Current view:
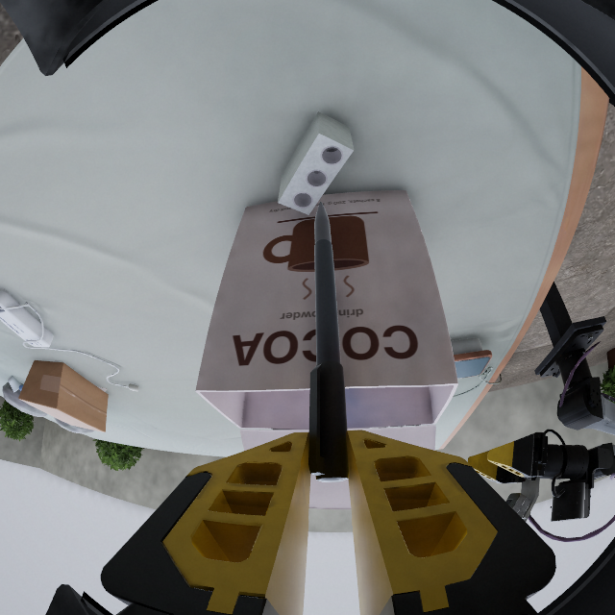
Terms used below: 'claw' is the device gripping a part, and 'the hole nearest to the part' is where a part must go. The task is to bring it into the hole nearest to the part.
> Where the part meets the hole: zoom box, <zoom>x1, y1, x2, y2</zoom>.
<zoom>260, 130, 360, 230</zoom>
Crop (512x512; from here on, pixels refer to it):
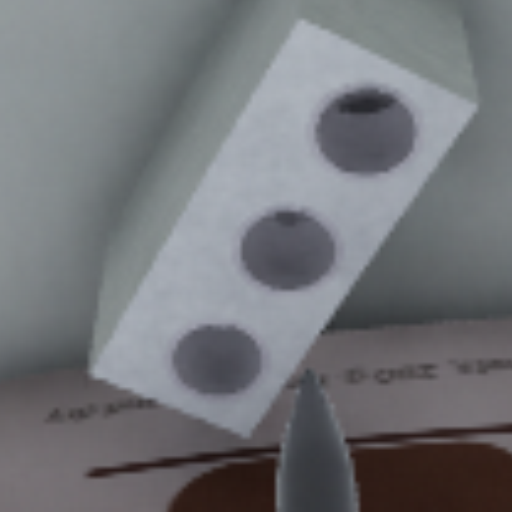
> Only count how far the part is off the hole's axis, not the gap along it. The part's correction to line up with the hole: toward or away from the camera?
Toward
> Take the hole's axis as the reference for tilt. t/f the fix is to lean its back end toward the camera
false
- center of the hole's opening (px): (287, 251)
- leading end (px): (309, 370)
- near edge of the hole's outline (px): (287, 211)
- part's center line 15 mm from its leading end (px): (313, 441)
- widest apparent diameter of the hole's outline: 96 px
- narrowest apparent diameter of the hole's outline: 79 px
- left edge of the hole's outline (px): (239, 251)
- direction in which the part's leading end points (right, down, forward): [0.01, -0.77, 0.64]
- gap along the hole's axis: 21.7 mm
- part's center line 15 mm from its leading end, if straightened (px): (310, 450)
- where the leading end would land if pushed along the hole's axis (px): (307, 270)
